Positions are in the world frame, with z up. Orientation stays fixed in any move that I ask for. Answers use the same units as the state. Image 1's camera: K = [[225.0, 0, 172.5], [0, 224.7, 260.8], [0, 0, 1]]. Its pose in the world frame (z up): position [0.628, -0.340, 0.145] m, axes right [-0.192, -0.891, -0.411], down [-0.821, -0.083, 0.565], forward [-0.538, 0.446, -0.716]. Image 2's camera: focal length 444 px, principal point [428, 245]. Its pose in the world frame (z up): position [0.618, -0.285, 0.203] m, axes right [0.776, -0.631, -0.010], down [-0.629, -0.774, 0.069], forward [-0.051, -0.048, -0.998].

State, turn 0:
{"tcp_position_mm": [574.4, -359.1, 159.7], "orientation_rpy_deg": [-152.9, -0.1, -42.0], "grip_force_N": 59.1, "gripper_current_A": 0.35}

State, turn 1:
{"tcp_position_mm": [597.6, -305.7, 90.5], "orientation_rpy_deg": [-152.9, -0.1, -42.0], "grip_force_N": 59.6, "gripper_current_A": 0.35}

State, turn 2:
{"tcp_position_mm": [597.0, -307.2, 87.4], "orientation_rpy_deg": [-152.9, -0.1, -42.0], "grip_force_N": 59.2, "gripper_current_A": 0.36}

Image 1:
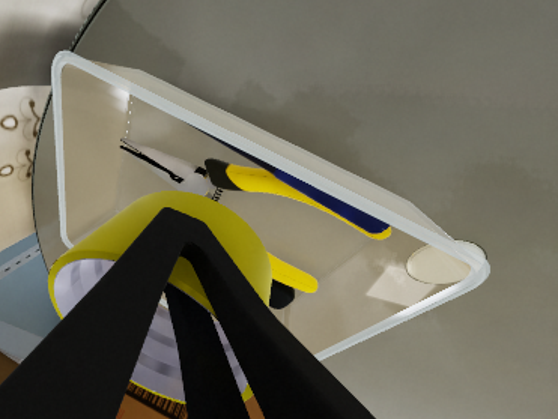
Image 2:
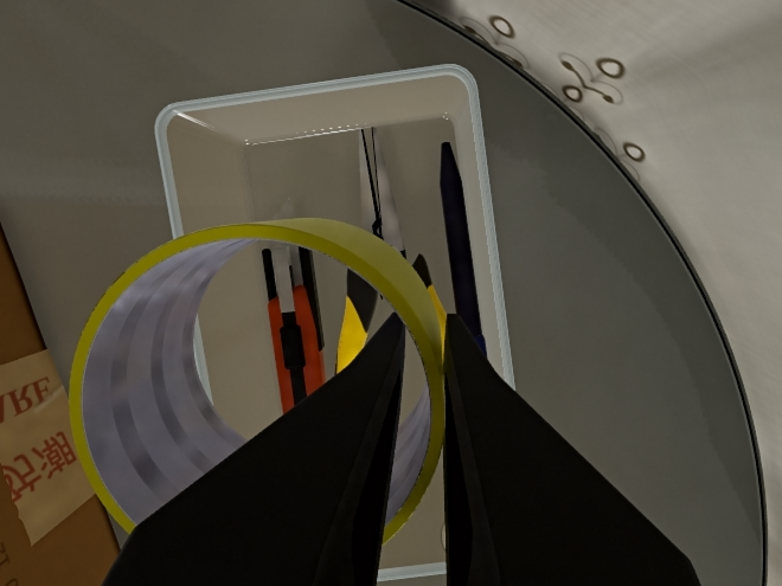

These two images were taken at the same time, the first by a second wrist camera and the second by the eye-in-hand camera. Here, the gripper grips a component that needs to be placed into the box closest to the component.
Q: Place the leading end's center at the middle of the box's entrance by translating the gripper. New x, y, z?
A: [606.3, -313.8, 84.8]

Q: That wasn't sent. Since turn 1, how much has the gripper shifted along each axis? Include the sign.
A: [-0.6, -1.5, -3.1]
